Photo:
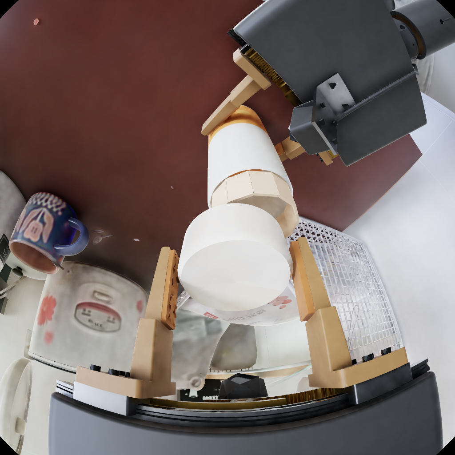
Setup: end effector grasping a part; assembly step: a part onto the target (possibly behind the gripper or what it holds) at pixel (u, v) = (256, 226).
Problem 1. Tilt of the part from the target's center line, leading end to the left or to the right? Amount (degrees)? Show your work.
Leading end at [234, 247]
20 mm back along its center line: [235, 276]
If it were straight, that would be at [237, 282]
The difference has a component of 0.3 px to the left
At about 2.21 px/mm, that's 0.3 / 2.21 = 0.1 mm
Its tail end leans asin(0.1 / 20) = 0° that way
Answer: 0°

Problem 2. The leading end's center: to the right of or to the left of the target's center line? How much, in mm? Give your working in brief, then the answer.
Leading end at [234, 247], target at [256, 226]
Gap along the axis ≈ 9.9 mm
Pushed straight on, it lands at [232, 232]
Its miss has a component of 24.1 px to the left
Scale that way ≈ 1.87 px/mm
Offset = 24.1 / 1.87 = 12.9 mm
Answer: 12.9 mm left

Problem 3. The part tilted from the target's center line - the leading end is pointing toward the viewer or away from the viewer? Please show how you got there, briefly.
If it were straight, the part would be seen about 56° from end-on
It's seen about 41° from end-on
Its tail end leans 56 - 41 = 15° toward the viewer, so its leading end points away from the viewer
Answer: Away

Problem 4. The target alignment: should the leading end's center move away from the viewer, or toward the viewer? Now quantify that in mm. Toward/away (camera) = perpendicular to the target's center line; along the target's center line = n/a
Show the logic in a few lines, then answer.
Leading end at [234, 247], target at [256, 226]
Gap along the axis ≈ 9.9 mm
Pushed straight on, it lands at [232, 232]
Its miss has a component of 2.0 px away from the viewer
Scale that way ≈ 1.16 px/mm
Offset = 2.0 / 1.16 = 1.7 mm
Answer: 1.7 mm toward

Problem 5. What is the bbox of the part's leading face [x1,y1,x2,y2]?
[184, 203, 283, 279]

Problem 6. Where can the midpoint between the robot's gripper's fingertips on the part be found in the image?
[234, 252]

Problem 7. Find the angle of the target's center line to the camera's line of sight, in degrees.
52

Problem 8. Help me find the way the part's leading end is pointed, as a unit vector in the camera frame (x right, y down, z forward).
[-0.01, -0.59, 0.81]
